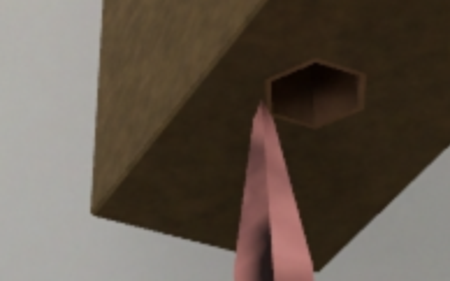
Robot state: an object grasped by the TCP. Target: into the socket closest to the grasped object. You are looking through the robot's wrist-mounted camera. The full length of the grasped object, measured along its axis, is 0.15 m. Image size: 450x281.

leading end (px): [261, 98]
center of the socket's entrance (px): [315, 94]
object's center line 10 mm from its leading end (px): [267, 185]
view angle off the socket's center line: 54°
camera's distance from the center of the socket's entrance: 14.0 cm
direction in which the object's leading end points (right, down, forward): [-0.04, -0.58, 0.82]
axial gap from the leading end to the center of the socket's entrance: 2 mm
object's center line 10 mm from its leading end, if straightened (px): [265, 195]
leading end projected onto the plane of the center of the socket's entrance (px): [261, 82]
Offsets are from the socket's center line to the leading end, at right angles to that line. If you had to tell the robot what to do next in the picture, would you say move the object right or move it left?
I'd say move it right.
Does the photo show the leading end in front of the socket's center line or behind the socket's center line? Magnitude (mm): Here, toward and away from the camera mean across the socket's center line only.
2 mm in front
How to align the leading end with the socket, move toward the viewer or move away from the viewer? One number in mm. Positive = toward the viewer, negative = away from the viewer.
-2
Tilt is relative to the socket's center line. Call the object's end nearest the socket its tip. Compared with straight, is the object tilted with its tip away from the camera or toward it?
It's tilted with its tip away from the camera.
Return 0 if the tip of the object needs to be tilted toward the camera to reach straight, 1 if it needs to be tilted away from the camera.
0
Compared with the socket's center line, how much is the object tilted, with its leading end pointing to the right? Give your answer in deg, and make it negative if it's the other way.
-1
